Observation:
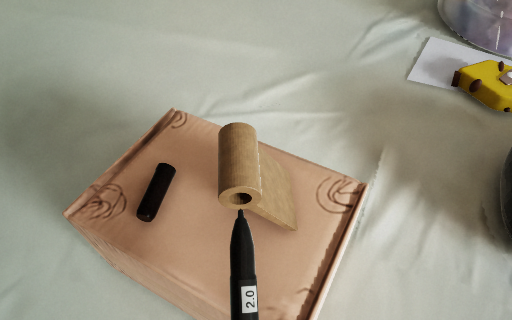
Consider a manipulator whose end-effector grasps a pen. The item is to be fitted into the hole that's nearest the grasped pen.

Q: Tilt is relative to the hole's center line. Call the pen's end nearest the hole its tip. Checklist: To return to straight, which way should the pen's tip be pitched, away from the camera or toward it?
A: The tip should be pitched 17° away from the camera.
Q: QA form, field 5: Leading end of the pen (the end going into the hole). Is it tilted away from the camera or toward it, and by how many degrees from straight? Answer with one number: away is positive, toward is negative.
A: -17°
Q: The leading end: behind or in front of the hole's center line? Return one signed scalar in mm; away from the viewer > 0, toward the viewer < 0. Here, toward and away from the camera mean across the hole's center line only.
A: -7.8
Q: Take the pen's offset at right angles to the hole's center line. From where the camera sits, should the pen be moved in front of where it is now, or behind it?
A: behind
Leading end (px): (240, 208)
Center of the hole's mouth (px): (240, 198)
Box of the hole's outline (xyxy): [228, 192, 252, 204]
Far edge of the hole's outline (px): (240, 204)
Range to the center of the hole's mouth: 21.4 cm
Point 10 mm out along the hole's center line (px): (240, 213)
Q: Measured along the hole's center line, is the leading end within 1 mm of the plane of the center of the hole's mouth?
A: No
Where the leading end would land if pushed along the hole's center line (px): (239, 192)
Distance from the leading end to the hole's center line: 7.8 mm
